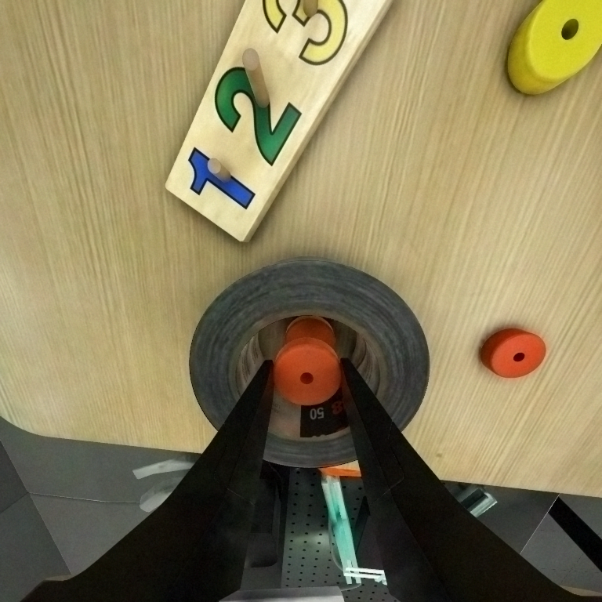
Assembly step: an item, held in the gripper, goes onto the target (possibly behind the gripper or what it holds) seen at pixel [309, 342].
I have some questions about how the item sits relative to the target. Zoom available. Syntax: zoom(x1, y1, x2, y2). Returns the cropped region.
zoom(260, 310, 370, 420)
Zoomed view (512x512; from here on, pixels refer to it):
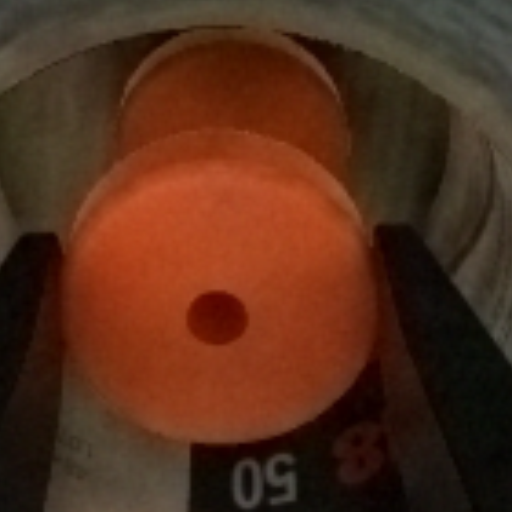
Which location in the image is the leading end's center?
(217, 262)
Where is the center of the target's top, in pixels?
(231, 154)
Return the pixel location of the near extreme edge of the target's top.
(229, 43)
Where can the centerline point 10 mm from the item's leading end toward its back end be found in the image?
(218, 312)
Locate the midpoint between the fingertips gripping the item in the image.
(205, 252)
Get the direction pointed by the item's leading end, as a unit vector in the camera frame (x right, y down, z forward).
[0.03, -0.22, 0.98]
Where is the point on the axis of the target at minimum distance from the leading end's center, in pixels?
(234, 264)
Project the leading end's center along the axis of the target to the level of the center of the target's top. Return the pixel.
(217, 153)
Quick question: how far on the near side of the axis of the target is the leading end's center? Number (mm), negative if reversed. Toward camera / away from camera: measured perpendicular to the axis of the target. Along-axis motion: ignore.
0.2
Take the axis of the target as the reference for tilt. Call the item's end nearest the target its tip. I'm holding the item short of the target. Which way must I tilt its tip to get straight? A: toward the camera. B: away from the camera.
A
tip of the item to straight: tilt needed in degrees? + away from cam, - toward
-3.1°
